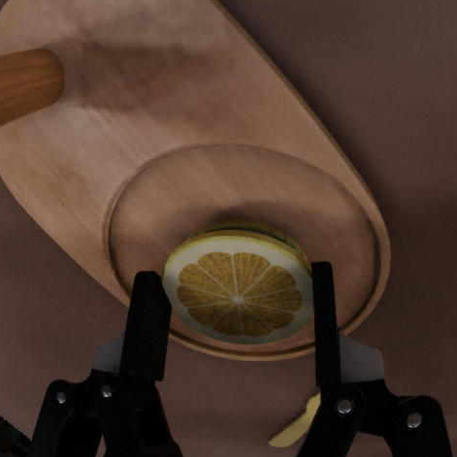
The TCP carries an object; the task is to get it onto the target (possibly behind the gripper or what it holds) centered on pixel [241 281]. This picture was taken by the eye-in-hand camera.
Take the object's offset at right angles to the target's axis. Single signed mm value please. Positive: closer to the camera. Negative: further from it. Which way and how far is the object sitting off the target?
8.9

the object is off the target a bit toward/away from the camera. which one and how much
toward, 8.9 mm

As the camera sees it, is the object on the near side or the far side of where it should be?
the near side
